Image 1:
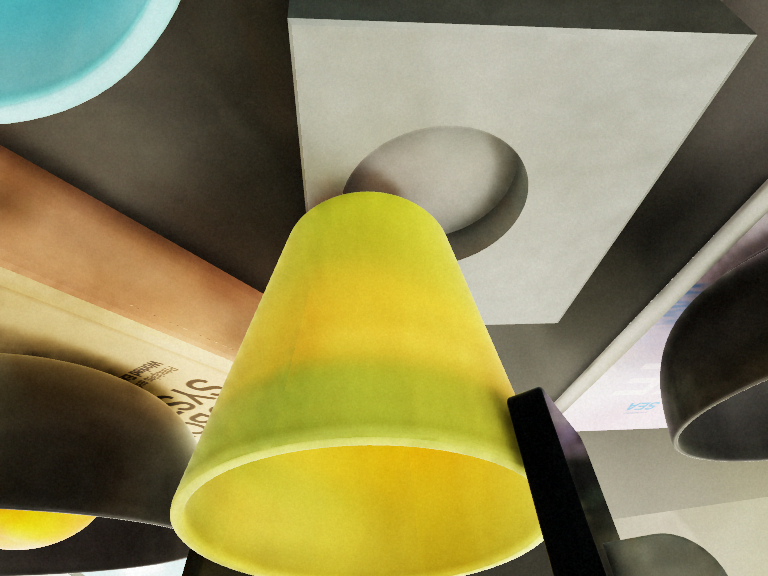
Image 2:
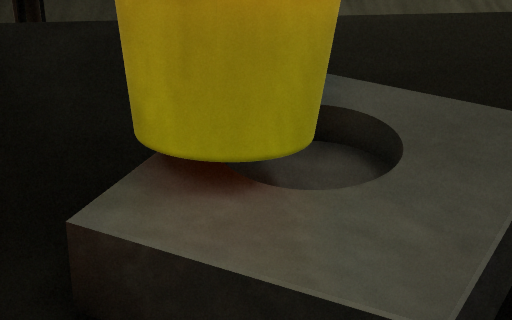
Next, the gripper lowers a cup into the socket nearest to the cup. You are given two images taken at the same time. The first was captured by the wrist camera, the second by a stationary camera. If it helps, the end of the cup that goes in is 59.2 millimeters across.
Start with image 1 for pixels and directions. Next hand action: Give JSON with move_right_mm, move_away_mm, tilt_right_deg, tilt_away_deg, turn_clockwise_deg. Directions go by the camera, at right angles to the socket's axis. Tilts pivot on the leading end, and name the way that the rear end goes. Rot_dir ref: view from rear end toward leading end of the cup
{"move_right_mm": 23.3, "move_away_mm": -15.0, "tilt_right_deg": 1, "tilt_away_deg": 11, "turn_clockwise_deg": 0}
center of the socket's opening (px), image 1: [433, 207]
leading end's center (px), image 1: [368, 260]
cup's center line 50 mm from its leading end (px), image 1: [367, 384]
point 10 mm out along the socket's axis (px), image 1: [438, 230]
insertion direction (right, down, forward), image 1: [-0.07, -0.81, 0.58]
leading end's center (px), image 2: [224, 137]
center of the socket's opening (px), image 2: [309, 143]
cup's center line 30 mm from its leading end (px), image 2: [227, 40]
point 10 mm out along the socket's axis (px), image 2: [310, 115]
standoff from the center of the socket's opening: 5.9 mm
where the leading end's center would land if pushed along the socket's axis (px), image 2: [224, 154]
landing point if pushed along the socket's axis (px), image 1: [367, 247]
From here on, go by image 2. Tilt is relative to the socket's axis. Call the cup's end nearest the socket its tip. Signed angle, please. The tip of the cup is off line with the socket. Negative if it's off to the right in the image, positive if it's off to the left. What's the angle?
2°
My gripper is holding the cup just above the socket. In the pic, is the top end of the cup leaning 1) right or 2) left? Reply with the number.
1
